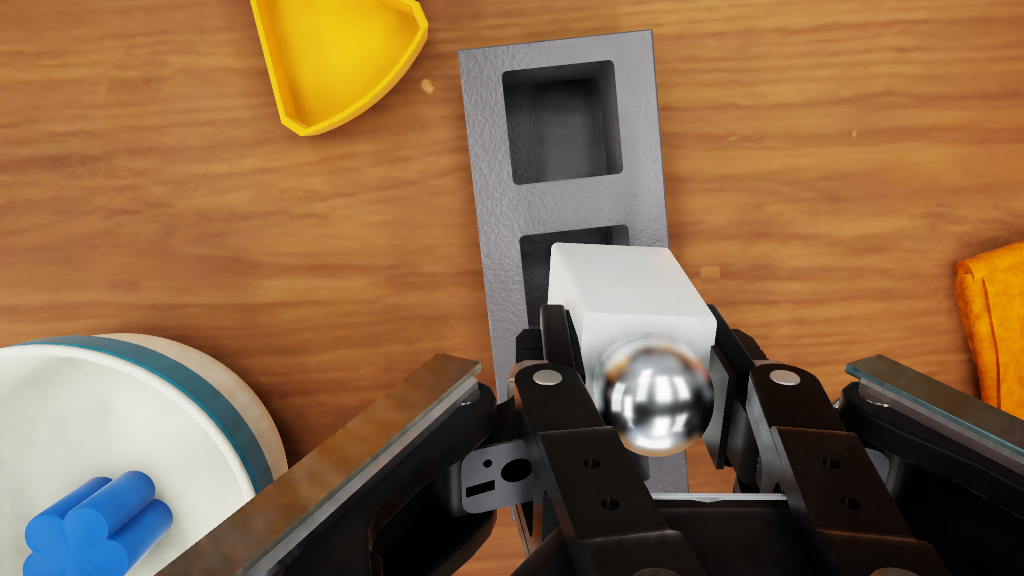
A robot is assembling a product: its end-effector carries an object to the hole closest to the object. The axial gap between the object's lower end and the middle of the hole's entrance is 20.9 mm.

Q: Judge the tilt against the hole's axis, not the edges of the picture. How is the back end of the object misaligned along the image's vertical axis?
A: Tilted down
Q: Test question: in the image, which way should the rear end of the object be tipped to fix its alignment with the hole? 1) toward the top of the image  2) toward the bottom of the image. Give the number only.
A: 1
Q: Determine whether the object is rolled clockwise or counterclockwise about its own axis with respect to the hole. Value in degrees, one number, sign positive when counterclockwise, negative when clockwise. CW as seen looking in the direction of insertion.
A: -9
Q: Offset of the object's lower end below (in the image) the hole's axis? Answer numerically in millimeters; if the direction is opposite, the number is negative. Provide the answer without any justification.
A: 3
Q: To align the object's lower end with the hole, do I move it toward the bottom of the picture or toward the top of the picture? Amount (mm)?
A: Up, 3 mm
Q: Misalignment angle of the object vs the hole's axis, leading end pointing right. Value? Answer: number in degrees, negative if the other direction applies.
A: 1
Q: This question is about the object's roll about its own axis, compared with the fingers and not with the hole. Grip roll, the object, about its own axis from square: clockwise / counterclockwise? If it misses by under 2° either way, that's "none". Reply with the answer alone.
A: Clockwise
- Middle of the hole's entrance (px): (578, 284)
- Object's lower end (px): (605, 301)
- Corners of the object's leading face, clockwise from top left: (551, 241), (670, 247), (657, 359), (544, 354)
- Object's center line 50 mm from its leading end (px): (635, 360)
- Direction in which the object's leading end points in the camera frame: [-0.01, -0.26, 0.97]
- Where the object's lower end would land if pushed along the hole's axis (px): (596, 292)
